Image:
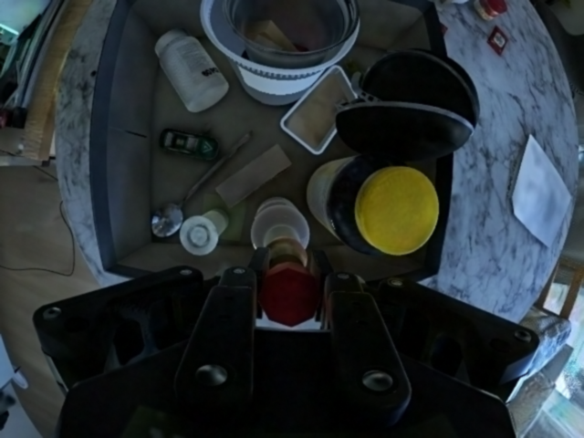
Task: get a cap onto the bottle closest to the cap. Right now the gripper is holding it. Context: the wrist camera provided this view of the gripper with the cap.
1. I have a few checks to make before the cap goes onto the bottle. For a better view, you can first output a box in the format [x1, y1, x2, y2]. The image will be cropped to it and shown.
[230, 220, 340, 330]
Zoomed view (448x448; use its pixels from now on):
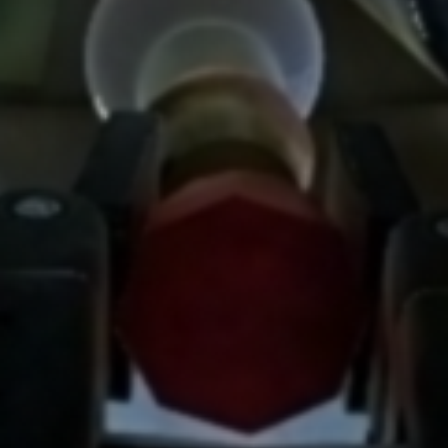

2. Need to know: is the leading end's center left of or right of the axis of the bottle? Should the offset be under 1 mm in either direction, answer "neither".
neither

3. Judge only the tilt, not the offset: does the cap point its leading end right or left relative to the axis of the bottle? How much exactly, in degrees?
Right, 2°

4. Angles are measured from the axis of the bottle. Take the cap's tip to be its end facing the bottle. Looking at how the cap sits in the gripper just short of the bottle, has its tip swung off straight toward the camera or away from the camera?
Its tip has swung 9° away from the camera.

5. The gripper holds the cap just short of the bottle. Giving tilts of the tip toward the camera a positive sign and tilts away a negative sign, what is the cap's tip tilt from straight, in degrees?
-9°

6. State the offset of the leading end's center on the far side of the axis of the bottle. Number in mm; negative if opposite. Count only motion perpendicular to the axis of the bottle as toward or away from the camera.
0.4

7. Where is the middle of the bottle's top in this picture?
x=230, y=207

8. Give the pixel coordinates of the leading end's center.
x=241, y=278

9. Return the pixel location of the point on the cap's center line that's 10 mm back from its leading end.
x=242, y=305

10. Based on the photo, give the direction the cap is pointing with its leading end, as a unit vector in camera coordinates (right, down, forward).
[-0.02, -0.01, 1.00]

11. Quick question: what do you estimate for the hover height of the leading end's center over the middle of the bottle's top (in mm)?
20.7 mm

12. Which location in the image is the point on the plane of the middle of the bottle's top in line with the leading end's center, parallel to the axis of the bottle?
x=229, y=210
